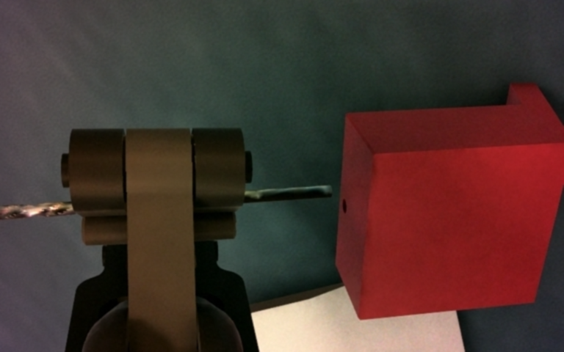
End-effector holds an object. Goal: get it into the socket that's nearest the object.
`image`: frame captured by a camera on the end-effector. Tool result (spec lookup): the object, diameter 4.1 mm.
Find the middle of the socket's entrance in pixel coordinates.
[344, 206]
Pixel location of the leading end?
[330, 191]
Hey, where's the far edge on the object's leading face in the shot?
[328, 191]
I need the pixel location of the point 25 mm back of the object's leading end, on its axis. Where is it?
[255, 196]
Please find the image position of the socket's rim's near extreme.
[346, 206]
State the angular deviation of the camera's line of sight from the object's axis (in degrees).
71
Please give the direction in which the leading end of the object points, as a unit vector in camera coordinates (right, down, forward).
[0.97, -0.06, 0.25]
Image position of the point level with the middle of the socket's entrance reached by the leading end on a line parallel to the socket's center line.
[341, 190]
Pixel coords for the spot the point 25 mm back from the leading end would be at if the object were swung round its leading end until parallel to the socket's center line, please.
[254, 196]
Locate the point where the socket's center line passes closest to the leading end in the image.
[333, 206]
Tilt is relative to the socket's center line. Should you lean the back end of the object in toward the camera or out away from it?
away
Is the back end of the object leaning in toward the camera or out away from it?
toward
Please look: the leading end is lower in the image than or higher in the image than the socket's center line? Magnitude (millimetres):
5.1 mm higher
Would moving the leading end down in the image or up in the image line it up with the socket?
Down
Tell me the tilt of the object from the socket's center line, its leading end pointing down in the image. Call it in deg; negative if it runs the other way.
0
